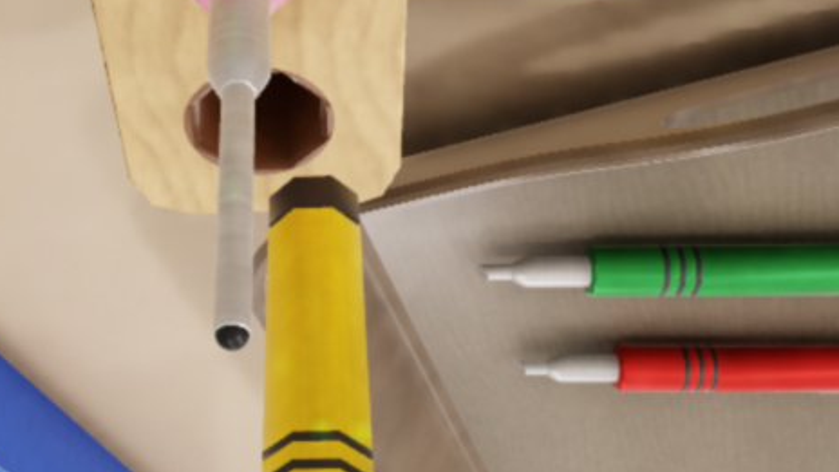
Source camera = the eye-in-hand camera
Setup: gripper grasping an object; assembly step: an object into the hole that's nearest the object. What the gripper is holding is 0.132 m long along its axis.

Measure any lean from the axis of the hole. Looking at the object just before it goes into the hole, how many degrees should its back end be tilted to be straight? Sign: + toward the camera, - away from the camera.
-8°
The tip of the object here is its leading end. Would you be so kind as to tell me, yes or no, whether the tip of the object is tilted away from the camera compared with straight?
Yes
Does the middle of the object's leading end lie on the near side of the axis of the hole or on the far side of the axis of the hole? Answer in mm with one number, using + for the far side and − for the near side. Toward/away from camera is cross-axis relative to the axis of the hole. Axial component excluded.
-4.0
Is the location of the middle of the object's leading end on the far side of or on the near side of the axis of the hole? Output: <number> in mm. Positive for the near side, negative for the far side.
+4.0
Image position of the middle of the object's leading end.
(314,205)
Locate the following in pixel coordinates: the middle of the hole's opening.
(259,123)
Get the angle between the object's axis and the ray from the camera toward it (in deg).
41°
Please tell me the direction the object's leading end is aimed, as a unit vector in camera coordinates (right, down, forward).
[0.04, -0.69, 0.73]
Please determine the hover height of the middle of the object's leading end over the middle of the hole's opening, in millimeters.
21.2 mm
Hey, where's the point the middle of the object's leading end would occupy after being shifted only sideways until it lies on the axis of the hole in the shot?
(258,223)
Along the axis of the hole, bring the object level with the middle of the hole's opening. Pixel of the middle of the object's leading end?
(311,105)
